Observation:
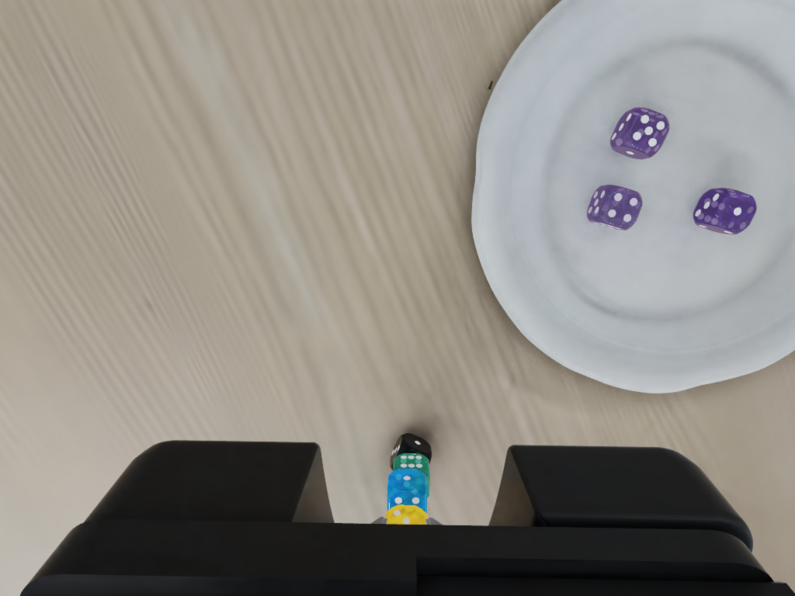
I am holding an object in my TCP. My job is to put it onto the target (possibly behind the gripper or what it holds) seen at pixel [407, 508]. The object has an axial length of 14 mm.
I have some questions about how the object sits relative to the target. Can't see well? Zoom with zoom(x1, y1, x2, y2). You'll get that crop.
zoom(350, 470, 450, 570)
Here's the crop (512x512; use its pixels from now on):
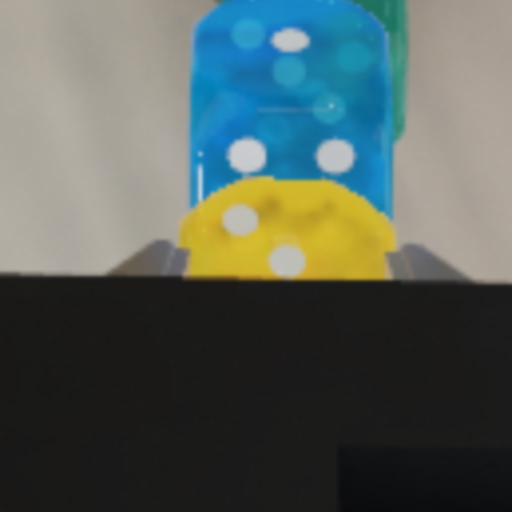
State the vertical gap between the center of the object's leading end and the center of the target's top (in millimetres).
2.6
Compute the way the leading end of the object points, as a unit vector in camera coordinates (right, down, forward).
[0.02, -0.40, 0.91]
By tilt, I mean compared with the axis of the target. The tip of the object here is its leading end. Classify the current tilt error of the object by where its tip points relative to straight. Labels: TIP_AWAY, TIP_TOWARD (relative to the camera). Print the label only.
TIP_TOWARD
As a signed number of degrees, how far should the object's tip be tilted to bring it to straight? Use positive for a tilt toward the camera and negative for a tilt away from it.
-12.8°
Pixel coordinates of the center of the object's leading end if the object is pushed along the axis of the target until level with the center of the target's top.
[285, 219]
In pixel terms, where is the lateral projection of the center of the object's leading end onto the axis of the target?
[292, 221]
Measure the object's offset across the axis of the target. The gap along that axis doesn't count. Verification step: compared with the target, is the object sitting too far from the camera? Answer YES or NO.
YES
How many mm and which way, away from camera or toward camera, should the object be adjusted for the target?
1.8 mm toward the camera.
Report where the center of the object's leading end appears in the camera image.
[285, 245]
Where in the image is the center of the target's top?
[291, 196]
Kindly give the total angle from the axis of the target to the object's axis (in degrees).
12.8
